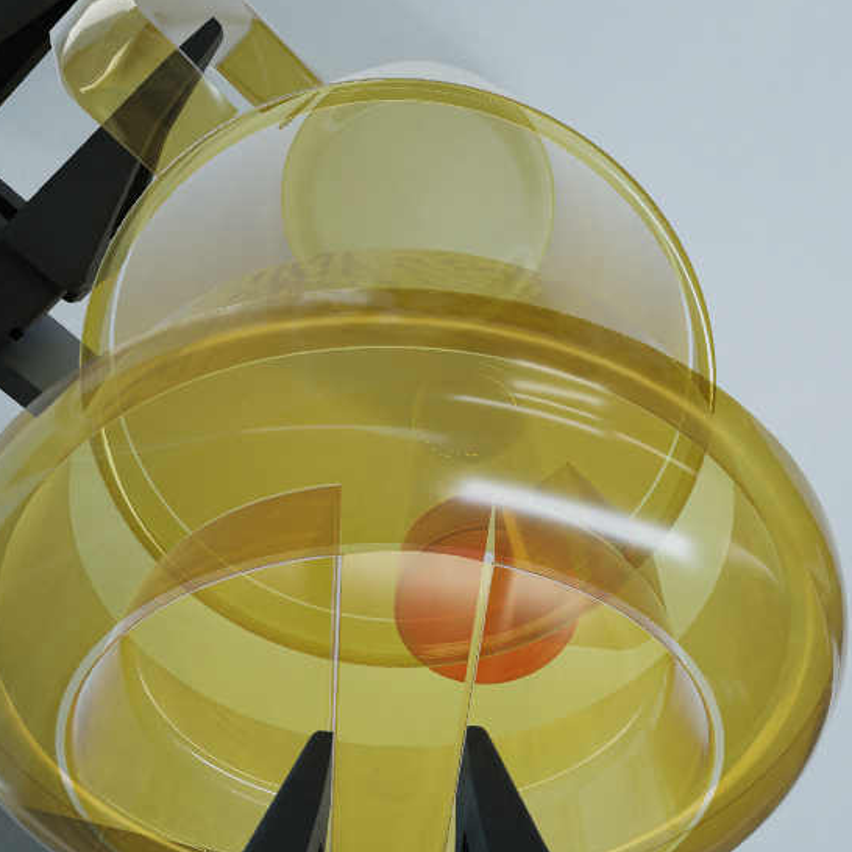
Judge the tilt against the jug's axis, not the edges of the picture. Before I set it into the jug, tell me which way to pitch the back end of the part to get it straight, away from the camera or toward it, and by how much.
Toward the camera by 11°
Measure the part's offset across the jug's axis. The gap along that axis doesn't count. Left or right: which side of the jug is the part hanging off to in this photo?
right
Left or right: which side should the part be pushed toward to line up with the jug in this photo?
left
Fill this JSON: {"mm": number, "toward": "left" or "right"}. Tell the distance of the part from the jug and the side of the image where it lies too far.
{"mm": 2.8, "toward": "right"}
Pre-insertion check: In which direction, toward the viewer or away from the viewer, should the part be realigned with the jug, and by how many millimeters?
Toward the viewer, 12.9 mm
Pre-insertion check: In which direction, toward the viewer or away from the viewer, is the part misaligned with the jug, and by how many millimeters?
Away from the viewer, 12.9 mm
